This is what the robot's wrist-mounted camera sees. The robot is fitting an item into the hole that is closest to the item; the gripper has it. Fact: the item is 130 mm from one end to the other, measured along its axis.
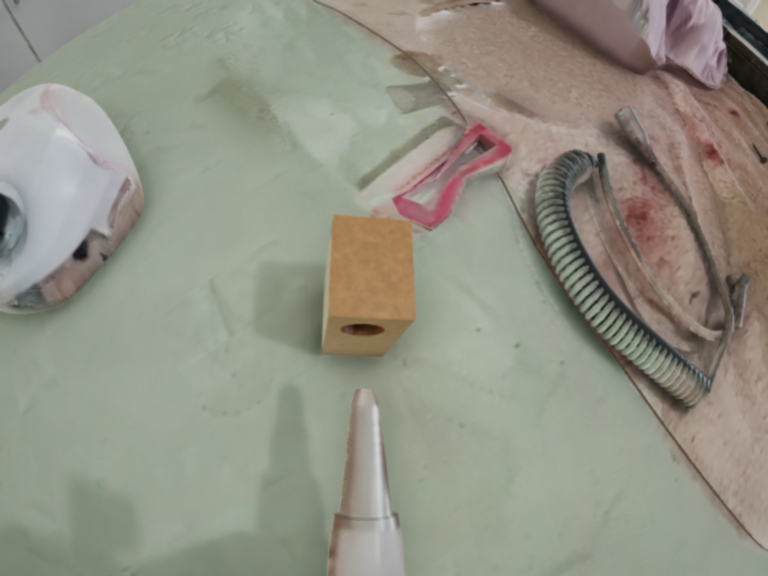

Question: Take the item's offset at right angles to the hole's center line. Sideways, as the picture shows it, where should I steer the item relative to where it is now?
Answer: Further left
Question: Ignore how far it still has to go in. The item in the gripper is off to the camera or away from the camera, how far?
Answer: To the camera, 3 mm.
